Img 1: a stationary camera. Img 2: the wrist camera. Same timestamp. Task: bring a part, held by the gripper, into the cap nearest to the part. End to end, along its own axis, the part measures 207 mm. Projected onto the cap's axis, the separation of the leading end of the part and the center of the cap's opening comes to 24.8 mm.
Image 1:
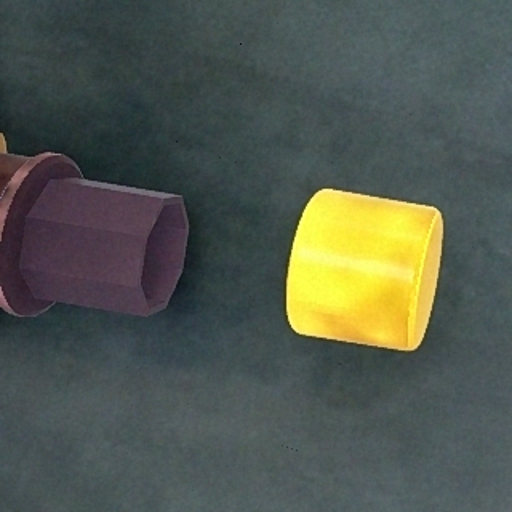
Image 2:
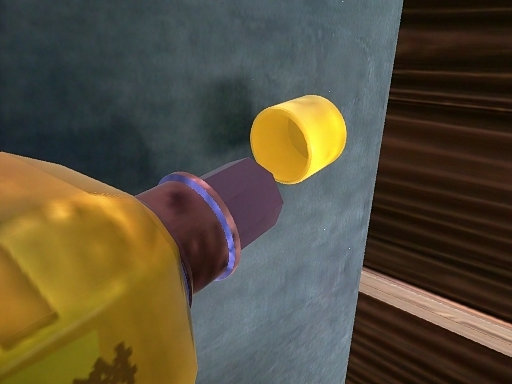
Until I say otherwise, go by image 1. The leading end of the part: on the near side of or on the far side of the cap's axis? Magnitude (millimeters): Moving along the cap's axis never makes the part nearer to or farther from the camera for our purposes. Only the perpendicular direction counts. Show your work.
Image 1: leading end at x=165, y=255, cap at x=307, y=259
Image 2: leading end at x=252, y=193, cap at x=278, y=147
Let g be the gap along the axis, d the offset away from image 1's camera, and s the offset downward in image 1
s ≈ 3.7 mm
In image 1 it looks 26.5 mm out along the axis: 0.97 g - 0.25 d = 26.5
In image 2 it looks 13.4 mm out along the axis: 0.68 g + 0.54 d + 0.5 s = 13.4
Solving: g = 24.8 mm, d = -9.8 mm
So: Near side, 9.8 mm
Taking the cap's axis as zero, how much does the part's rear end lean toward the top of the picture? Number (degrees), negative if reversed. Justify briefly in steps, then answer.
Leading end at x=165, y=255
20 mm back along its center line: x=64, y=238
If it were straight, that would be at x=65, y=238
The difference has a component of 0.3 px toward the bottom of the picture
At about 5.22 px/mm, that's 0.3 / 5.22 = 0.1 mm
Its rear end leans asin(0.1 / 20) = 0° that way
So: 0
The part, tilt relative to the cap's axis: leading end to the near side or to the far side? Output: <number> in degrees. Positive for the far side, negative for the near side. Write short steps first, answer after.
Leading end at x=165, y=255
20 mm back along its center line: x=64, y=238
If it were straight, that would be at x=65, y=238
The difference has a component of 1.4 px to the near side
At about 2.63 px/mm, that's 1.4 / 2.63 = 0.5 mm
Its rear end leans asin(0.5 / 20) = 1° that way, so its leading end points to the far side
So: 1
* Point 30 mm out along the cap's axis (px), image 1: x=164, y=235
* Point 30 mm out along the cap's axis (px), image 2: x=219, y=175
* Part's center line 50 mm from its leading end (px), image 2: x=108, y=277
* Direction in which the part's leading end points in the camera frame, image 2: [0.64, -0.38, 0.67]
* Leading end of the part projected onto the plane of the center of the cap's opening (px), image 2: x=298, y=167
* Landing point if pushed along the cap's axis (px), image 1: x=291, y=276
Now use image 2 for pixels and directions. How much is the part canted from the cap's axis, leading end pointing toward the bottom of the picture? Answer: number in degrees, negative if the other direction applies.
-1
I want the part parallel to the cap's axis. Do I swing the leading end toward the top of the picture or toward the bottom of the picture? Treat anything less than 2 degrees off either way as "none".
none
